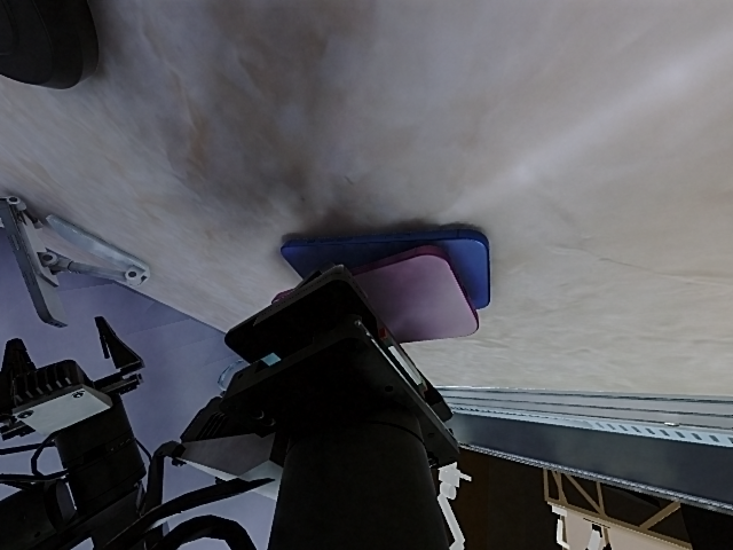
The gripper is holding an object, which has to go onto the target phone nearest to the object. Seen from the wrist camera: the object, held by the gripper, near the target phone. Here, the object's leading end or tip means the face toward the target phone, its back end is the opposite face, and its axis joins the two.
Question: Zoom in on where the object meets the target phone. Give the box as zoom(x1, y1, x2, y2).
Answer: zoom(200, 70, 610, 480)
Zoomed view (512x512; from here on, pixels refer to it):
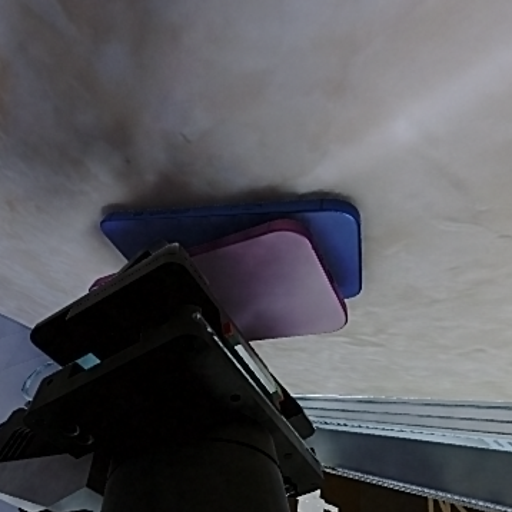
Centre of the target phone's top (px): (219, 259)
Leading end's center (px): (204, 297)
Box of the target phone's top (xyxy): [90, 208, 361, 302]
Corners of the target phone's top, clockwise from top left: (90, 220), (360, 208), (361, 302), (147, 285)
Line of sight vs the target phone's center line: 57°
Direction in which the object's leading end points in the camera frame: [0.27, -0.65, 0.71]
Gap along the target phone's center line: 1.8 cm
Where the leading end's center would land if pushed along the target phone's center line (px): (213, 272)

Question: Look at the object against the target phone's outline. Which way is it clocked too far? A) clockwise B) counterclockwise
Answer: B

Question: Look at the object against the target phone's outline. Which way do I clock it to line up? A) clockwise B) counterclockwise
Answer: A

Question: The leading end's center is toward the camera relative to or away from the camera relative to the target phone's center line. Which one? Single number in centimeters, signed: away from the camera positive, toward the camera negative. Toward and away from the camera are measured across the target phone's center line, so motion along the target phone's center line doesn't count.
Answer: 1.7

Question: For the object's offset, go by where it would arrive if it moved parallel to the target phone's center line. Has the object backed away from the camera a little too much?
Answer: Yes

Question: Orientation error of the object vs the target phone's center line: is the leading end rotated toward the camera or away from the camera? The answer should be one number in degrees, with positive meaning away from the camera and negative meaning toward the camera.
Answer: 13
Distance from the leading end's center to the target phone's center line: 1.7 cm
